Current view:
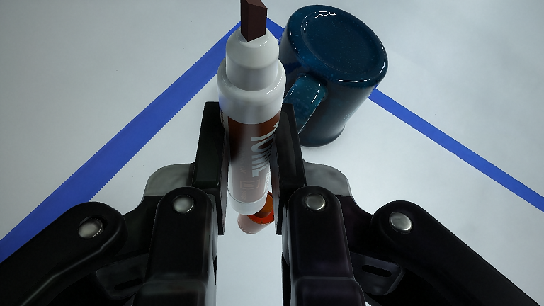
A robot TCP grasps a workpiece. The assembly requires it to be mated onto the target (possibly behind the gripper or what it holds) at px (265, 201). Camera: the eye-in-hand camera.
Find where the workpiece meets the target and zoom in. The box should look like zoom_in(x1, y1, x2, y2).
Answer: zoom_in(200, 140, 320, 260)
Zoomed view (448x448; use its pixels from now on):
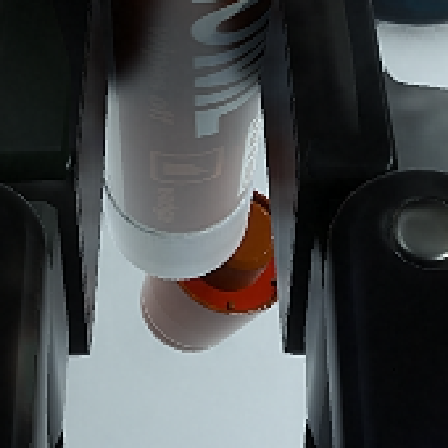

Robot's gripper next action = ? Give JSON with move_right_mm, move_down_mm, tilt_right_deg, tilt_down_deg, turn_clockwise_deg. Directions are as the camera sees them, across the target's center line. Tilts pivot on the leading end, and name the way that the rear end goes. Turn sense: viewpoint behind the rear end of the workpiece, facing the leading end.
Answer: {"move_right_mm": 9.7, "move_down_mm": 0.1, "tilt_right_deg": 14, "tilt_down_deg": -5, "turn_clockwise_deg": 0}

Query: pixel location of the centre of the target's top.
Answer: [243, 230]

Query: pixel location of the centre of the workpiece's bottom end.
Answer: [177, 211]

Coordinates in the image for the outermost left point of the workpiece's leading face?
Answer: [106, 208]

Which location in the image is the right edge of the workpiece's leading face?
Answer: [247, 215]

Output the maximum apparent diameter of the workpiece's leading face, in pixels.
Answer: 142 px

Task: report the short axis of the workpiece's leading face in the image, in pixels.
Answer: 134 px

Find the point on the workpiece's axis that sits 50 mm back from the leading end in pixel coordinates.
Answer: [183, 31]

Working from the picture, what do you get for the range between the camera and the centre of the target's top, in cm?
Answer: 17.6 cm

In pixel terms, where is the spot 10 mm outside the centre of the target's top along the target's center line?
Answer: [267, 199]

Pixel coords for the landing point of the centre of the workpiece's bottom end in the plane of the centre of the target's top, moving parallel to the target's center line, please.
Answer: [171, 220]

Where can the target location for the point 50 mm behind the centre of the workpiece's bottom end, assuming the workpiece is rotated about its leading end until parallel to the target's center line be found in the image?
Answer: [309, 5]

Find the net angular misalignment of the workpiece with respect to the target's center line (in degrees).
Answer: 15 deg
